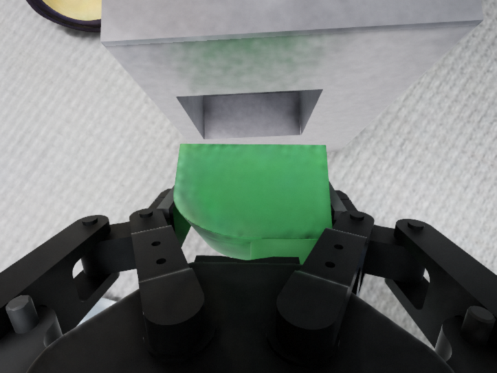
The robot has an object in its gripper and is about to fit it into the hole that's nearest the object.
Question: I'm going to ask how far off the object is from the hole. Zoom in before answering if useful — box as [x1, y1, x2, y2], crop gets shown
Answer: [110, 60, 410, 360]
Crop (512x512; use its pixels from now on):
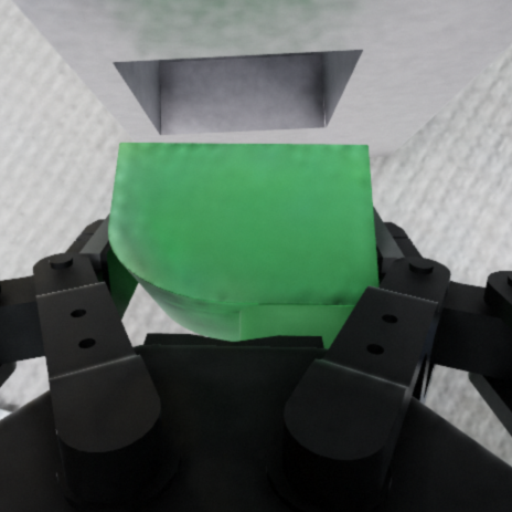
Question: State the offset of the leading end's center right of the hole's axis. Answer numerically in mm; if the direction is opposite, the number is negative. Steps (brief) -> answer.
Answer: Leading end at [244, 194], hole at [240, 101]
Gap along the axis ≈ 29.7 mm
Pushed straight in, it lands at [241, 102]
Its miss has a component of 0.9 px right
Scale that way ≈ 3.16 px/mm
Offset = 0.9 / 3.16 = 0.3 mm
=> +0.3
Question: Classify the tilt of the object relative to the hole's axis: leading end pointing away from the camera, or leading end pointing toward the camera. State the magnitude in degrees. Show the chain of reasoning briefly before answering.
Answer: If it were straight, the object would be seen about 80° from end-on
It's seen about 66° from end-on
Its back end leans 80 - 66 = 14° toward the camera, so its leading end points away from the camera
=> Away, 14 degrees
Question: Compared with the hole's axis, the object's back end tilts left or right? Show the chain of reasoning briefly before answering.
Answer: Leading end at [244, 194]
30 mm back along its center line: [242, 290]
If it were straight, that would be at [248, 293]
The difference has a component of 6.1 px left
At about 3.39 px/mm, that's 6.1 / 3.39 = 1.8 mm
Its back end leans asin(1.8 / 30) = 3° that way, so its leading end points right
=> Left
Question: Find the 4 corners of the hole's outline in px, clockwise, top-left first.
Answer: [112, 62], [363, 49], [326, 127], [160, 135]
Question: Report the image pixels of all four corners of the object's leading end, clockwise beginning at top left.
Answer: [119, 141], [368, 143], [332, 231], [162, 229]
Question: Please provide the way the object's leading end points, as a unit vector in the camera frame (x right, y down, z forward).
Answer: [0.03, -0.93, 0.37]
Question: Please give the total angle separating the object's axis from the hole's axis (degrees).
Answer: 15 degrees
